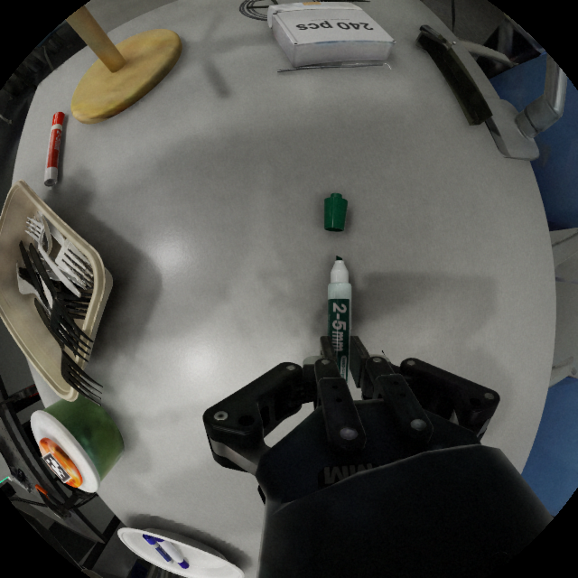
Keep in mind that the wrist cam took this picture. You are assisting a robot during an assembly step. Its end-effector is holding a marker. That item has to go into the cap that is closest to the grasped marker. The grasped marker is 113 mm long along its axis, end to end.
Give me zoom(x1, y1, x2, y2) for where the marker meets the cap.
zoom(290, 180, 390, 280)
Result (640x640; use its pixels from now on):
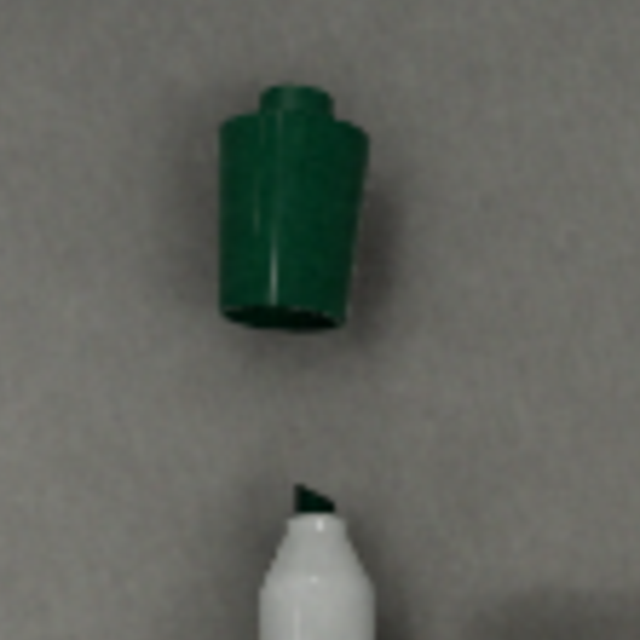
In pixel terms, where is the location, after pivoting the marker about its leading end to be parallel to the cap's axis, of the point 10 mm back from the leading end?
[299, 568]
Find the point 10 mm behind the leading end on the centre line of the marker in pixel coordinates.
[308, 566]
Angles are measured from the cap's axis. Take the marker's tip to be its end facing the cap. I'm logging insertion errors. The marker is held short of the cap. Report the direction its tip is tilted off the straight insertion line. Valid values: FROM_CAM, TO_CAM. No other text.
FROM_CAM
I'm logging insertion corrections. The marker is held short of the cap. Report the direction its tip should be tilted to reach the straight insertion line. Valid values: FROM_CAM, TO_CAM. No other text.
TO_CAM
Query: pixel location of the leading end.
[307, 483]
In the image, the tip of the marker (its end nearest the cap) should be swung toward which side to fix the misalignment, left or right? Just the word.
right
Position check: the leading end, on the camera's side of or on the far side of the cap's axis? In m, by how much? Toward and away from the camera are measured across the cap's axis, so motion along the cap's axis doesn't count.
Unclear from this view: somewhere between 0.007 m to the camera's side and 0.007 m to the far side. A closer look or another angle would help.
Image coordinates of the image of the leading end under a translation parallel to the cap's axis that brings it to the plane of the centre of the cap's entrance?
[319, 326]
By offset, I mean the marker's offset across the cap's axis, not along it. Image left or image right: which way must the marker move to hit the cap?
Image left
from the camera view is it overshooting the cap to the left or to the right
to the right
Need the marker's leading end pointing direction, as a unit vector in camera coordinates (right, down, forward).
[0.03, -0.99, 0.14]
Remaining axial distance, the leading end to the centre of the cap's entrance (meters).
0.019 m
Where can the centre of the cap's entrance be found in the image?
[281, 319]
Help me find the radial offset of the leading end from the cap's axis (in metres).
0.005 m
